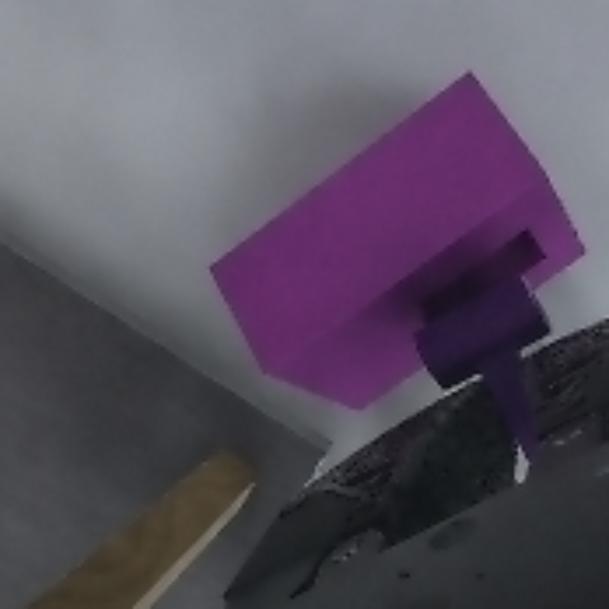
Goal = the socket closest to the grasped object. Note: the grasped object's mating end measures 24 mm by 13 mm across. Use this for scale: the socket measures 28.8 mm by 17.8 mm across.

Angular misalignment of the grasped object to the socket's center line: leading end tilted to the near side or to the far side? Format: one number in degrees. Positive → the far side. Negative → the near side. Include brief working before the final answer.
If it were straight, the grasped object would be seen about 67° from end-on
It's seen about 85° from end-on
Its rear end leans 85 - 67 = 18° to the far side, so its leading end points to the near side
Answer: -18
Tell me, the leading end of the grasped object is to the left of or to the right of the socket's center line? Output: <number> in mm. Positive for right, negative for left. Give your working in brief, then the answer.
Leading end at [467, 303], socket at [479, 284]
Gap along the axis ≈ 4.9 mm
Pushed straight in, it lands at [454, 284]
Its miss has a component of 21.0 px left
Scale that way ≈ 4.98 px/mm
Offset = 21.0 / 4.98 = 4.2 mm
Answer: -4.2
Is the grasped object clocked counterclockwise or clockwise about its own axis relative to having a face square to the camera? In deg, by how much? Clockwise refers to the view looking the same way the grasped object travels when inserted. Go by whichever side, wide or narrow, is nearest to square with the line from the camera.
8° counterclockwise
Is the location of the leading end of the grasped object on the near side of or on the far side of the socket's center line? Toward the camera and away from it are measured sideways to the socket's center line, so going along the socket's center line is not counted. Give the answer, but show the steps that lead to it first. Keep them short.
Leading end at [467, 303], socket at [479, 284]
Gap along the axis ≈ 4.9 mm
Pushed straight in, it lands at [454, 284]
Its miss has a component of 13.5 px to the near side
Scale that way ≈ 2.01 px/mm
Offset = 13.5 / 2.01 = 6.7 mm
Answer: Near side
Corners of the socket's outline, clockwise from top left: [407, 313], [528, 227], [547, 257], [436, 334]
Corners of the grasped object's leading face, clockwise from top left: [410, 334], [518, 272], [523, 273], [420, 333]
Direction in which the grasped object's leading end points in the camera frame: [-0.48, -0.87, 0.06]
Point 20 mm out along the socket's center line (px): [531, 362]
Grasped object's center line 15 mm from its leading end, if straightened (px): [507, 364]
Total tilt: 18°
